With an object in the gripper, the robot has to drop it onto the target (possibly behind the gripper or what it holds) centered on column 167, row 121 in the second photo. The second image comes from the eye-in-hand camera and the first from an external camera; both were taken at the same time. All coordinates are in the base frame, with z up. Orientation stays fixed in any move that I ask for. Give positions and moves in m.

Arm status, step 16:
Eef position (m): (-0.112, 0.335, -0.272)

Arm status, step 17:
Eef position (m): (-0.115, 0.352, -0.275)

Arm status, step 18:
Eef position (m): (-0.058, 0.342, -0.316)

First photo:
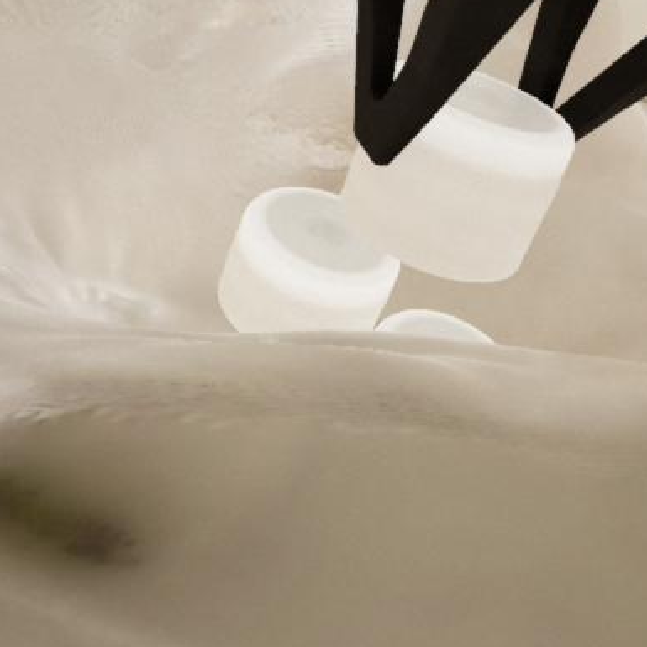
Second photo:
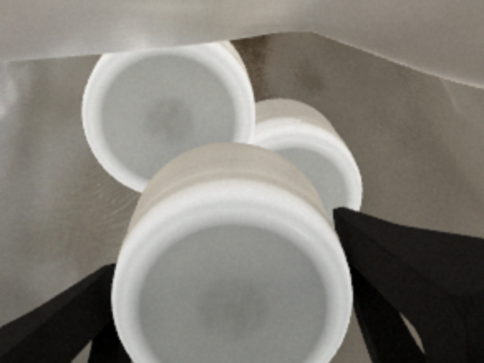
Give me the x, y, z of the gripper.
(-0.058, 0.342, -0.316)
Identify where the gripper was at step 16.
(-0.112, 0.335, -0.272)
